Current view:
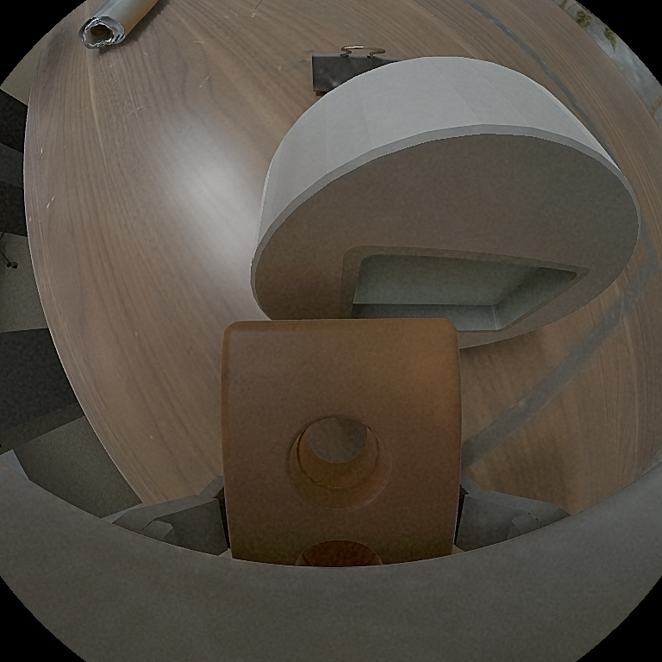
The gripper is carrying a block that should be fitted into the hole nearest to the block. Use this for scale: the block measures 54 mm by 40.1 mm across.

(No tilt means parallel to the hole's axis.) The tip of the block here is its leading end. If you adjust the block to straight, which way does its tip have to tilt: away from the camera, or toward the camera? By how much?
Away from the camera, 7 degrees
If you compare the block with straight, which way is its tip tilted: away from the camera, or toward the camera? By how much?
Toward the camera, 7 degrees
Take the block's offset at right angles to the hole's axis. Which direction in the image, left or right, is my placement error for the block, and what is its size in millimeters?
Left, 34 mm
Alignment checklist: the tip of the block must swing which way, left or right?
left
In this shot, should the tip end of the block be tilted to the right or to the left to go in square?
It should be tilted to the left.
